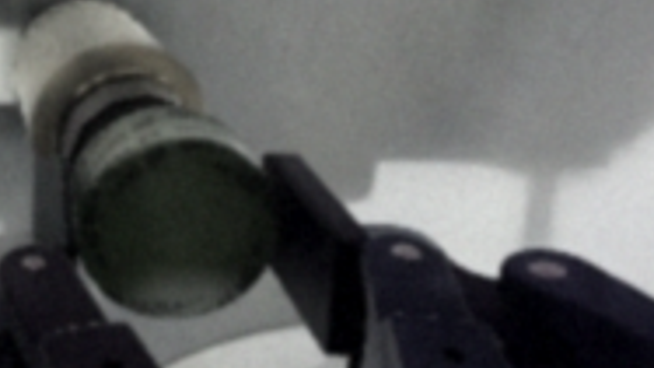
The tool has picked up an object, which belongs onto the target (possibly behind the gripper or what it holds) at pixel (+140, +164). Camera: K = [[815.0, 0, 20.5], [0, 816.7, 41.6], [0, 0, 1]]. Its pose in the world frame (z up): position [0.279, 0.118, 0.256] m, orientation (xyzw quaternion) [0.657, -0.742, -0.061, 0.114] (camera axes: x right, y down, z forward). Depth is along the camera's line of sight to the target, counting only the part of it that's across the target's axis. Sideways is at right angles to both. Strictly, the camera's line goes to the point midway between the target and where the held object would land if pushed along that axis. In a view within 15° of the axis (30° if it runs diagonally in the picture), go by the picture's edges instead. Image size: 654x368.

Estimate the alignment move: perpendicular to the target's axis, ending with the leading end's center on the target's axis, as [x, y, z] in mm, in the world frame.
[-2.4, -0.1, 0.0]

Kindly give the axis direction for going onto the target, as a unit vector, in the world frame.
[0.00, 0.00, -1.00]

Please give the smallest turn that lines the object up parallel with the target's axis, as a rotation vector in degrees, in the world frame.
[5, 3, 0]

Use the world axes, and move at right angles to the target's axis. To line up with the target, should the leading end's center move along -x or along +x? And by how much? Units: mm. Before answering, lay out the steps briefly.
Move right ≈ -0.9 mm, along [0.42, -0.91, 0.00]
Move farther from the camera ≈ 2.2 mm, along [-0.91, -0.42, 0.00]
x: -0.9 × 0.42 + 2.2 × -0.91 = -2.4 mm
Final answer: 2.4 mm -x
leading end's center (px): [164, 195]
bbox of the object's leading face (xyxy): [68, 106, 260, 279]
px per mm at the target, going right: 4.3
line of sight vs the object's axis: 30°
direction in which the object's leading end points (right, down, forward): [-0.02, -0.30, 0.95]
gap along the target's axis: 22.5 mm
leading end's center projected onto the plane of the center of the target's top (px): [139, 154]
